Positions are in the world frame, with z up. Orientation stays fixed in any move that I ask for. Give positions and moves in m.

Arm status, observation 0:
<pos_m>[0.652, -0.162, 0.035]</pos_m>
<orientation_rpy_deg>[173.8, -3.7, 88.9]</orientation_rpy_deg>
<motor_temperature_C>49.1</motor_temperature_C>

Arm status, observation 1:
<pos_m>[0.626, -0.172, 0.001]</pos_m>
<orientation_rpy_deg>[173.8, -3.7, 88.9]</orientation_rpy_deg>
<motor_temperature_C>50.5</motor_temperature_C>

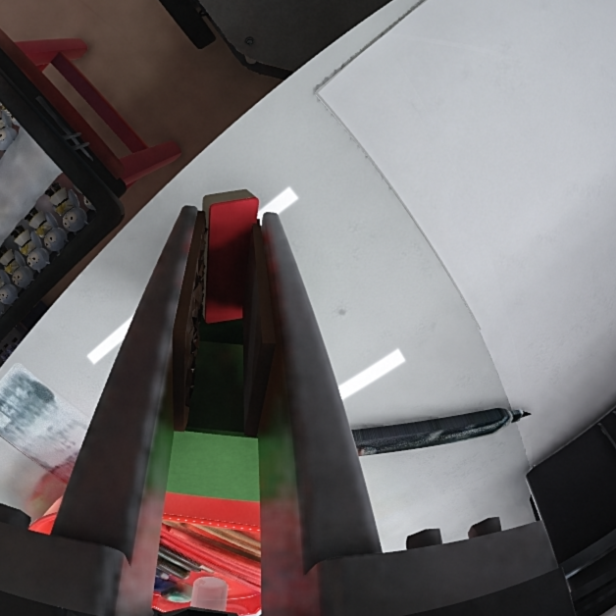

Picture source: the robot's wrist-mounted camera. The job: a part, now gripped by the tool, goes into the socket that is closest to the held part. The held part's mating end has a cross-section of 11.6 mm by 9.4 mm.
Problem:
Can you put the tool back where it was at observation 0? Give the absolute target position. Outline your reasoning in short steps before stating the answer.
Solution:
Now at [0.626, -0.172, 0.001]
Move by [0.026, 0.010, 0.034]
x: 0.626 + 0.026 = 0.652
y: -0.172 + 0.010 = -0.162
z: 0.001 + 0.034 = 0.035
=> [0.652, -0.162, 0.035]

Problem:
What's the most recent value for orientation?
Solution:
[173.8, -3.7, 88.9]

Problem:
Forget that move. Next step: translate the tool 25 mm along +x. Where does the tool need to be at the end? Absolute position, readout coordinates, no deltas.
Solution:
[0.651, -0.172, 0.001]
